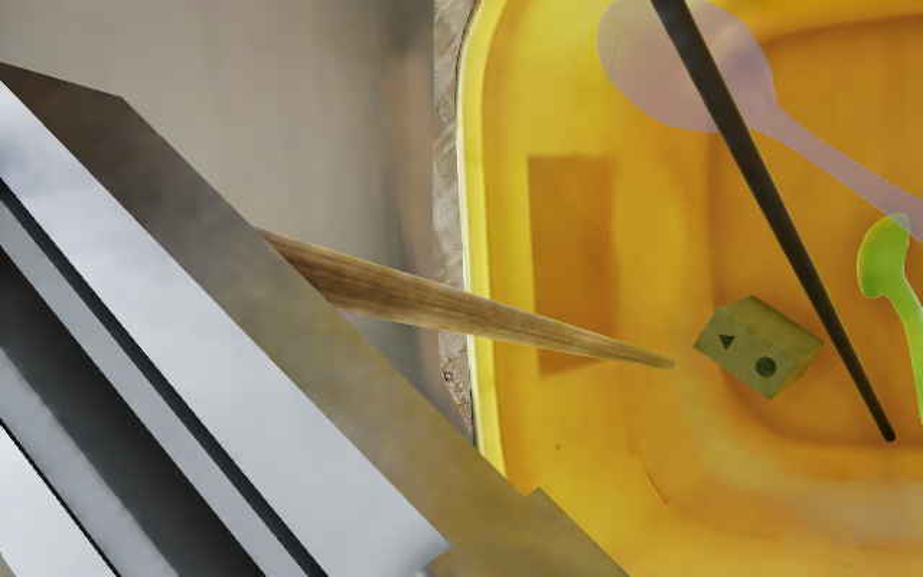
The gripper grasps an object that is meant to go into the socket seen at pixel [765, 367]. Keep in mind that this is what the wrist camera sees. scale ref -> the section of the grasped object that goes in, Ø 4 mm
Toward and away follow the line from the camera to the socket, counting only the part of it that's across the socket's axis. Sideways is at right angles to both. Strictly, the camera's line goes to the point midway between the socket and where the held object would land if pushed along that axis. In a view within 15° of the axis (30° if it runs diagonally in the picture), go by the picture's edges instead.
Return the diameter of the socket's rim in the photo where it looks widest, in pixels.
22 px
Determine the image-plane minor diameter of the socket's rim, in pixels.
20 px
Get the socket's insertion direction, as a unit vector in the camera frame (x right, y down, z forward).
[0.49, -0.09, 0.87]
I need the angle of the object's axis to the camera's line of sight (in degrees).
14.4°
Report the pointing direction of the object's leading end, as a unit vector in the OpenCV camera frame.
[0.42, 0.13, 0.90]
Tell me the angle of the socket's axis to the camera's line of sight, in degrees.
16.2°
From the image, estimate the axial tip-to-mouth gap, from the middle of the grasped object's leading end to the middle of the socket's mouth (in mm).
41.1 mm
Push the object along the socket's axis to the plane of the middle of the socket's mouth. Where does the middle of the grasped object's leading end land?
[717, 342]
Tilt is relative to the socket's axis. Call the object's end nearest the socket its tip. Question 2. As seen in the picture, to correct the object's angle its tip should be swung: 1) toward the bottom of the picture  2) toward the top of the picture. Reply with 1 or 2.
2
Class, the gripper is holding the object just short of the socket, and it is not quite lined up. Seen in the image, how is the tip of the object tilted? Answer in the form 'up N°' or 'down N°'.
down 8.5°
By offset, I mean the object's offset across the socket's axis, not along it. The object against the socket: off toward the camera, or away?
away
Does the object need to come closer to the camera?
Yes.
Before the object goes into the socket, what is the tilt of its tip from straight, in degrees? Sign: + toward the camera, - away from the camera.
-9.8°
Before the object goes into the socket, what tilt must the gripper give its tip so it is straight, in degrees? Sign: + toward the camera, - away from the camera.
+9.8°
